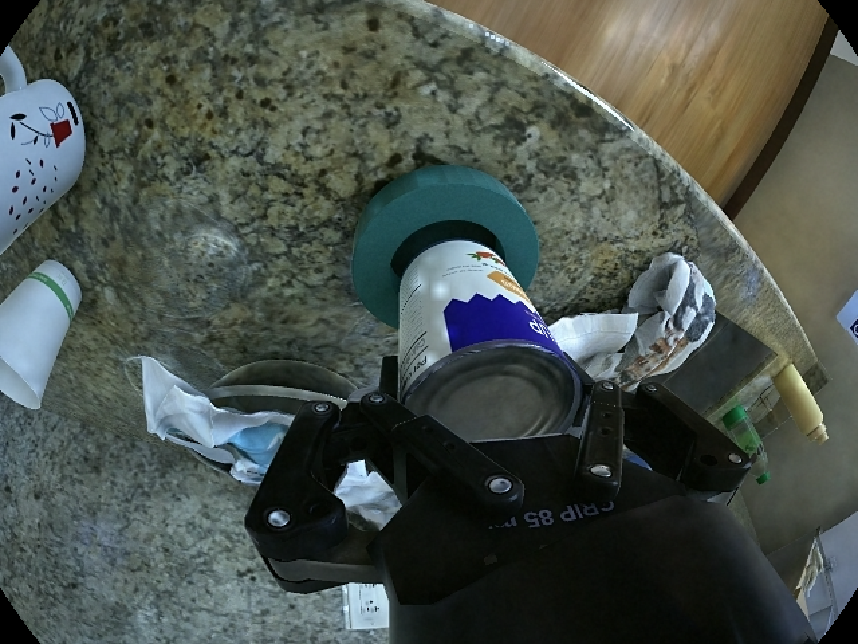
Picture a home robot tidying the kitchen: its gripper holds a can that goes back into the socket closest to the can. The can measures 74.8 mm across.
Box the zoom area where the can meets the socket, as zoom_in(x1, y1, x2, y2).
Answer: zoom_in(230, 170, 620, 560)
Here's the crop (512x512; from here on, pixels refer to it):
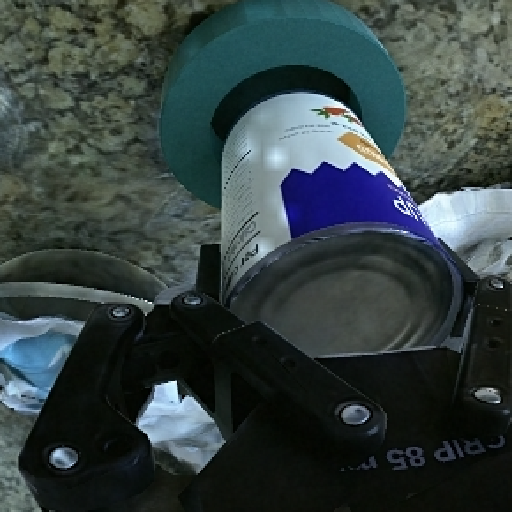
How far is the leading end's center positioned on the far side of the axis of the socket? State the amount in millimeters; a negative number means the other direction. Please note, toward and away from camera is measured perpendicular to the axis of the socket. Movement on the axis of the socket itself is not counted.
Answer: +11
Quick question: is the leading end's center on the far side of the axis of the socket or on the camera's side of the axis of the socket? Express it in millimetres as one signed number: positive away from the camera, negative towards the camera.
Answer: +11
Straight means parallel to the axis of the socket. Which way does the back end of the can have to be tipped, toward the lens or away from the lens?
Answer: Away from the lens
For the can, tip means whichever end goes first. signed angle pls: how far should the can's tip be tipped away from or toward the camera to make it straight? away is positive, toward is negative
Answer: -15°
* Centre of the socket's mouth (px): (287, 133)
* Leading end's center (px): (296, 161)
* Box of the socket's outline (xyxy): [209, 65, 361, 188]
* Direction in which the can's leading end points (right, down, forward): [-0.07, -0.52, 0.85]
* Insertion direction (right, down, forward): [-0.13, -0.71, 0.69]
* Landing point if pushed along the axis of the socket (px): (293, 148)
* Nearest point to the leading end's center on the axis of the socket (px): (290, 145)
